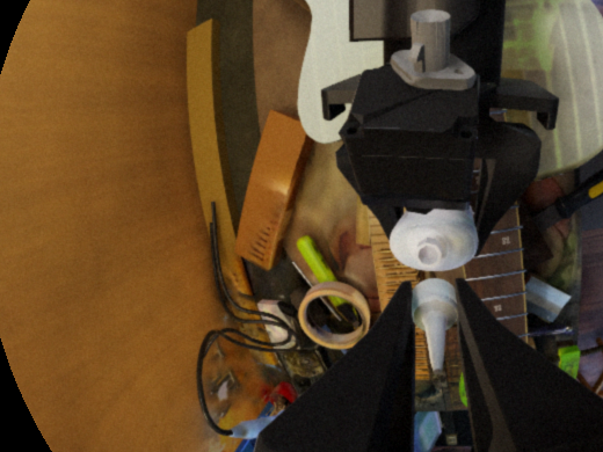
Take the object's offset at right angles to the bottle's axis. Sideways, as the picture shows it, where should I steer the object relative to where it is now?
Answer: Further left
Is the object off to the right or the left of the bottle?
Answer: It's off to the right.
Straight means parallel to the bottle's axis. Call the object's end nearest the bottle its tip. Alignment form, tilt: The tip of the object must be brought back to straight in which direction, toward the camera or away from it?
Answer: The tip must be brought back 7° away from the camera.
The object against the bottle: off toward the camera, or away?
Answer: away
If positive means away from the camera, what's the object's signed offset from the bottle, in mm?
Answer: +3.0 mm
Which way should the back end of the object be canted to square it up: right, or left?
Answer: It should be canted left.
